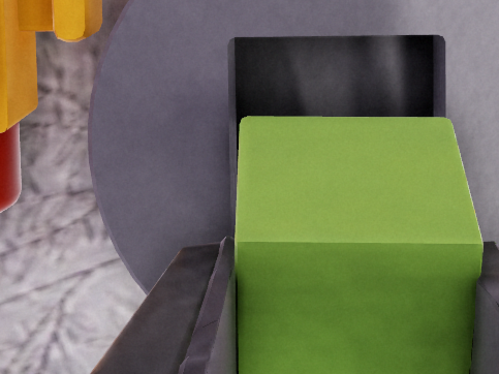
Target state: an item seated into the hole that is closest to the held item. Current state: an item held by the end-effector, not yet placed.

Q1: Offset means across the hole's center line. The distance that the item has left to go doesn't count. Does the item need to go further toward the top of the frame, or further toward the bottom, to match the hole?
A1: Further toward the top
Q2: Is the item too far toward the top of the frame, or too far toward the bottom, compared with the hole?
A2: Too far toward the bottom
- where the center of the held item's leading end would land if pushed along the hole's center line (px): (340, 190)
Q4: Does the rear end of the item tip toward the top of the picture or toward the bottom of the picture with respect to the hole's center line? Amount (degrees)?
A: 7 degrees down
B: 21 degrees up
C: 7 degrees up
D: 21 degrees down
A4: D
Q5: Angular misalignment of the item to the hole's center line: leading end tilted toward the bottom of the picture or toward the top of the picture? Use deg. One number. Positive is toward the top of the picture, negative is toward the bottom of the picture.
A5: 21
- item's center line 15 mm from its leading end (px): (349, 278)
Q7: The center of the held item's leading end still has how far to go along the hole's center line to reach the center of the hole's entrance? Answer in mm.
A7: Unclear from nearly end-on: probably 0 to 14 mm. A look from the side would settle it.
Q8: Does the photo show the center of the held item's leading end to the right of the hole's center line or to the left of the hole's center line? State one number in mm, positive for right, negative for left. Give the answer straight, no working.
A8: 1
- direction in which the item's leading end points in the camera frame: [0.03, -0.46, 0.89]
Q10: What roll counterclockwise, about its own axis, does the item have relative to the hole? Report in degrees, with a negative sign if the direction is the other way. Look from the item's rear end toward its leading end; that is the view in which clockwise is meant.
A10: -1
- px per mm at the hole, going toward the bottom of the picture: 7.8
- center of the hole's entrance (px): (336, 143)
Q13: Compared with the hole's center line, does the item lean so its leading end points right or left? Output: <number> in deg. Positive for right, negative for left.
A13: -2
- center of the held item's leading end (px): (342, 200)
